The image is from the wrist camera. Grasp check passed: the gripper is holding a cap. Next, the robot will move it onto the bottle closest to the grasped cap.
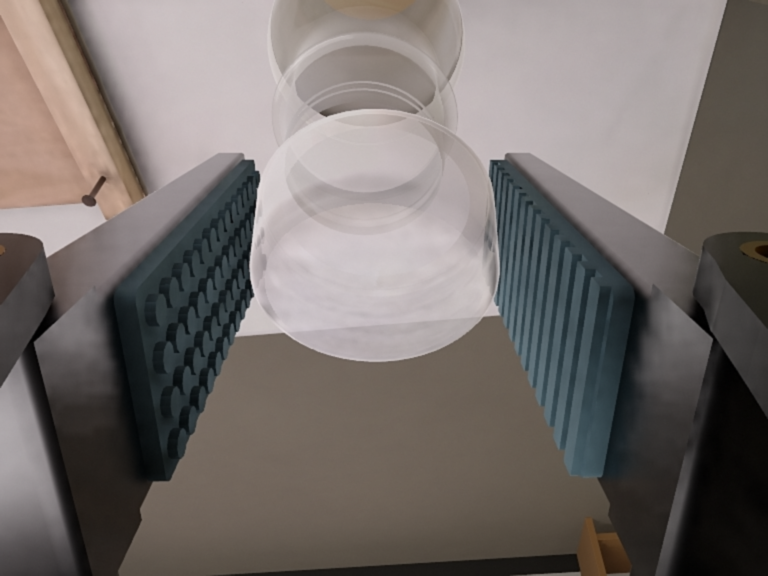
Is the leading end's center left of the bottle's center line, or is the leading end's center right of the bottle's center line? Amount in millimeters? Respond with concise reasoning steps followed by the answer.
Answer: Leading end at (375, 210), bottle at (364, 166)
Gap along the axis ≈ 18.7 mm
Pushed straight on, it lands at (375, 153)
Its miss has a component of 11.7 px right
Scale that way ≈ 4.87 px/mm
Offset = 11.7 / 4.87 = 2.4 mm
Answer: 2.4 mm right
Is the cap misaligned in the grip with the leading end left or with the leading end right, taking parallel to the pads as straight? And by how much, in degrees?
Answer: 1° right
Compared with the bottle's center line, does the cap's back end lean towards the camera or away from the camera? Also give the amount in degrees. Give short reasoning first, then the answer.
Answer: If it were straight, the cap would be seen about 37° from end-on
It's seen about 39° from end-on
Its back end leans 39 - 37 = 2° away from the camera, so its leading end points towards the camera
Answer: 2° away
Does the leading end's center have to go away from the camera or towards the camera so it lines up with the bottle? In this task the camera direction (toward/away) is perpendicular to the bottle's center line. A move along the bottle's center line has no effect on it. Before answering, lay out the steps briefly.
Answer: Leading end at (375, 210), bottle at (364, 166)
Gap along the axis ≈ 18.7 mm
Pushed straight on, it lands at (375, 153)
Its miss has a component of 12.5 px towards the camera
Scale that way ≈ 4.18 px/mm
Offset = 12.5 / 4.18 = 3.0 mm
Answer: Away
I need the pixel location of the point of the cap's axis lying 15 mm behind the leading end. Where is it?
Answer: (375, 267)
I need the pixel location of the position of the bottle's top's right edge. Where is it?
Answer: (445, 167)
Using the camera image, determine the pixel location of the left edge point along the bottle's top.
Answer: (282, 164)
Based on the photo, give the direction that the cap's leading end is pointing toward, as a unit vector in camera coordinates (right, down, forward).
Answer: [0.00, -0.72, 0.69]
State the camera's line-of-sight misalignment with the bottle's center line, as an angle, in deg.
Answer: 33
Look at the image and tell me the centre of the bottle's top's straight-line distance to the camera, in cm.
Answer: 12.9 cm
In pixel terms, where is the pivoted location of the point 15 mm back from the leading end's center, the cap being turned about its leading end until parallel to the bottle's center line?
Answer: (376, 265)
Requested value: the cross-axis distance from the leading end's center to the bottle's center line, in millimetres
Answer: 3.8
